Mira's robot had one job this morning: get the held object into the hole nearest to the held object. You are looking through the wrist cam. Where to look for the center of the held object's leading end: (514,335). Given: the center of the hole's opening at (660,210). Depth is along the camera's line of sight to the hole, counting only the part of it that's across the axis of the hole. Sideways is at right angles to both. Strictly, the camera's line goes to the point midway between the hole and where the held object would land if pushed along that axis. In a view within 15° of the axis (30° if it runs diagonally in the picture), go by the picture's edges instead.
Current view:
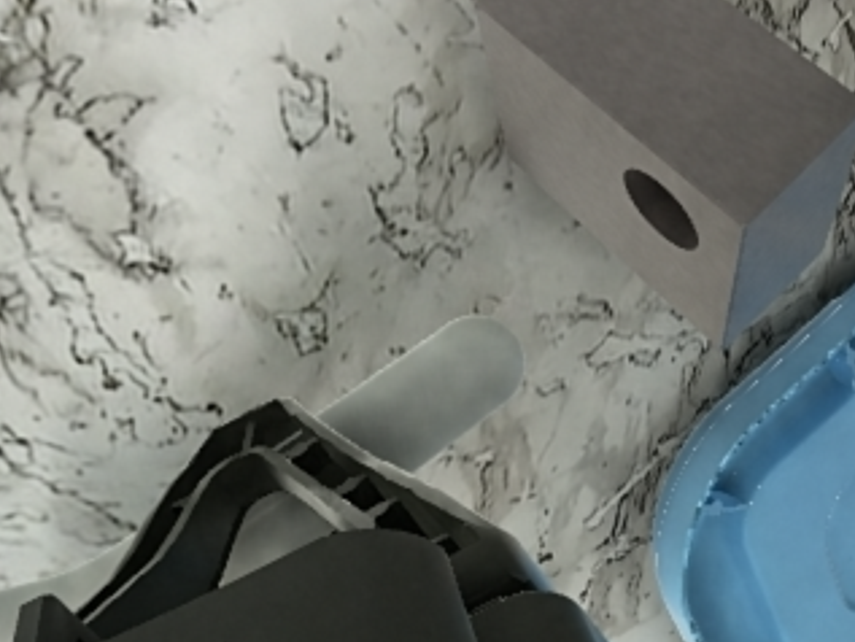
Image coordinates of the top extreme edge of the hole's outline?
(625,171)

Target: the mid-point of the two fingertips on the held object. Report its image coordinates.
(291,463)

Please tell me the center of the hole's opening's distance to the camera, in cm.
14.7 cm

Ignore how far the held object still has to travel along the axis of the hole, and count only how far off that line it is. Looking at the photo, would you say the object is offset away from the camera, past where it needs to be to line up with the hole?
Yes

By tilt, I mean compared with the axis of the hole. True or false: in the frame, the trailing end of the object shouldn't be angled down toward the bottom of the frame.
False

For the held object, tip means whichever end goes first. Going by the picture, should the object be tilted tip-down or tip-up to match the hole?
tip-up

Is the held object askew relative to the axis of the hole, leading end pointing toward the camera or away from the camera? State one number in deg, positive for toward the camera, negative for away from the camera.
0
